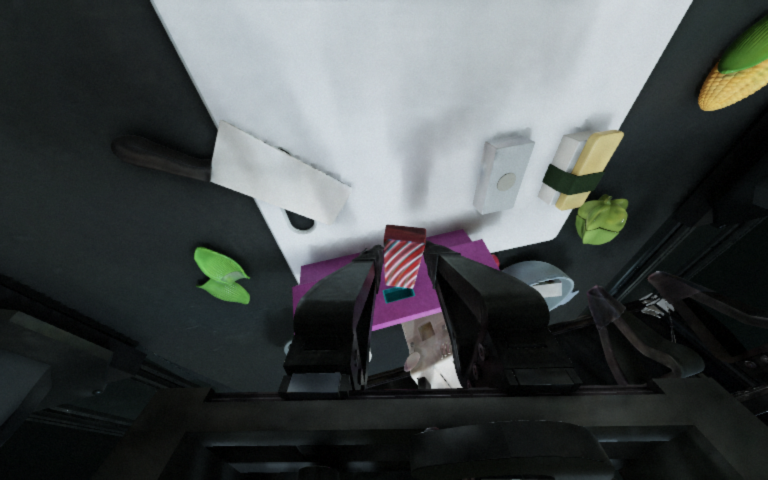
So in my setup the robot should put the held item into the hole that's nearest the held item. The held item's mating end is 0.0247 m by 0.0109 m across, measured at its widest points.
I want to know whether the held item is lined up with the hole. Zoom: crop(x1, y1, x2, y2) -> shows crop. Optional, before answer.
crop(350, 210, 460, 320)
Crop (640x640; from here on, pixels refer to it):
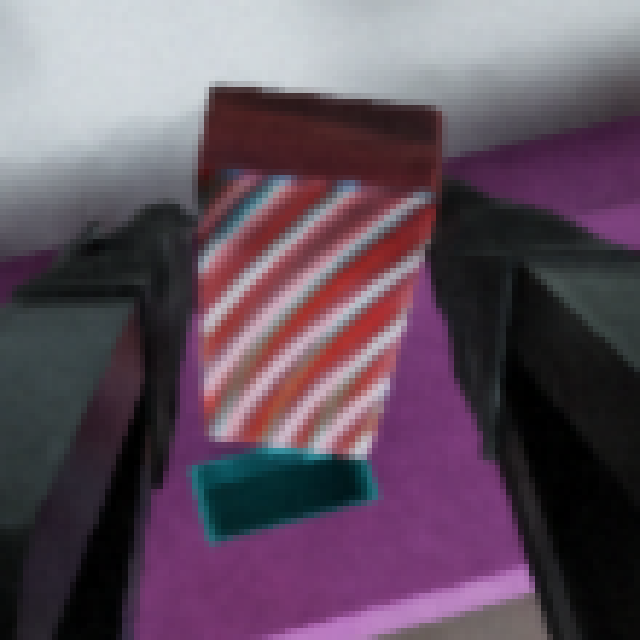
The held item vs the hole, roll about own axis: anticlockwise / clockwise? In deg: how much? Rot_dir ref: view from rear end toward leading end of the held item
Clockwise, 22.3°
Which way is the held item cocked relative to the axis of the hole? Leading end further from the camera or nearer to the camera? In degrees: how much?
Nearer, 0.5°
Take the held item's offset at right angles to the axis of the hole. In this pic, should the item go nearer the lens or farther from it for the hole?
Nearer
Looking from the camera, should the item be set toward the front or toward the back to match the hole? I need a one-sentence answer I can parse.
It should be set toward the front.
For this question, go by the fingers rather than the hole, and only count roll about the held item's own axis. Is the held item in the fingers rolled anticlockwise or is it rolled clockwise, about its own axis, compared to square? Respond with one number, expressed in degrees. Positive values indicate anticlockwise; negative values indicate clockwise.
-8.8
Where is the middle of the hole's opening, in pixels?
(283, 483)
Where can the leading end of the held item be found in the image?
(289, 414)
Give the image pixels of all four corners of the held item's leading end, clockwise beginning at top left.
(212, 370), (374, 390), (369, 459), (202, 438)
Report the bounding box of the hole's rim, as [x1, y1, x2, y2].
[196, 428, 372, 539]
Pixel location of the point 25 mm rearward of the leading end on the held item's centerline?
(297, 344)
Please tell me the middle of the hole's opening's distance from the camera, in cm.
21.7 cm
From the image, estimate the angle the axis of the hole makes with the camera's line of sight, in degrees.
18.3°
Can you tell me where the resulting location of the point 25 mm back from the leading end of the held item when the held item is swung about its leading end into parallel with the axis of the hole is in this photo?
(292, 345)
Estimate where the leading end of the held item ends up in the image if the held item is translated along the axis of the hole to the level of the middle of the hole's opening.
(287, 452)
